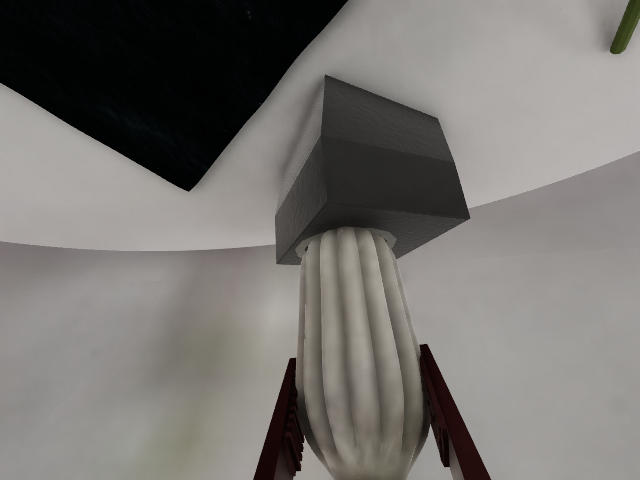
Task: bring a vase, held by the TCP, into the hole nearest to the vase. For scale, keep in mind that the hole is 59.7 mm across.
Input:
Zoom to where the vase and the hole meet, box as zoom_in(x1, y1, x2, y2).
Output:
zoom_in(120, 100, 500, 480)
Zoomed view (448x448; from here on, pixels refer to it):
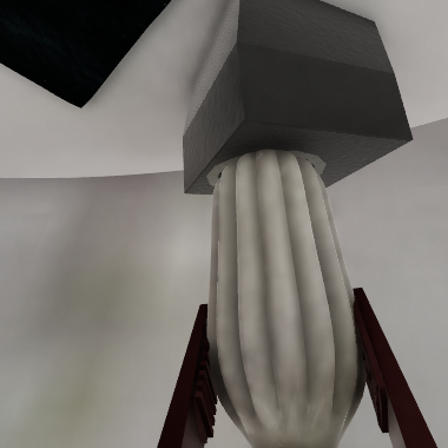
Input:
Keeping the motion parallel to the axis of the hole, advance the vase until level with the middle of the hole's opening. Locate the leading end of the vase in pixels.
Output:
(264, 159)
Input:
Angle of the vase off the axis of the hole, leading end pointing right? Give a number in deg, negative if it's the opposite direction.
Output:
0
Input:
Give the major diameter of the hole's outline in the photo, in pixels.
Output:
97
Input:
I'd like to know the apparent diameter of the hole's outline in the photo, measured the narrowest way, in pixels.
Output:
33
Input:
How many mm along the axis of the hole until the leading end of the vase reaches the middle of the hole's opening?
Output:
9.6 mm
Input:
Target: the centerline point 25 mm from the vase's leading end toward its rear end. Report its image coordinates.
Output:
(270, 215)
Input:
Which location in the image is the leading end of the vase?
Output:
(266, 176)
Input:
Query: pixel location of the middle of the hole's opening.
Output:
(265, 174)
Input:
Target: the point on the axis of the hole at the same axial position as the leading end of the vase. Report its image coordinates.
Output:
(267, 189)
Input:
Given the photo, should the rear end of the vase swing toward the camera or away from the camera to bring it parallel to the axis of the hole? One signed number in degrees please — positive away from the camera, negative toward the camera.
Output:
19
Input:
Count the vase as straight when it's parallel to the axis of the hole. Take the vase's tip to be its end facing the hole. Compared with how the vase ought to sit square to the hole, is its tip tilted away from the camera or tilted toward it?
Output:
Away from the camera
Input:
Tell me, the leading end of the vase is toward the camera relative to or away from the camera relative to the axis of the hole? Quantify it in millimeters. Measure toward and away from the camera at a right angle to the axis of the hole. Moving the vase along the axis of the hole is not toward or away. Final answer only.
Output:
24.4 mm toward
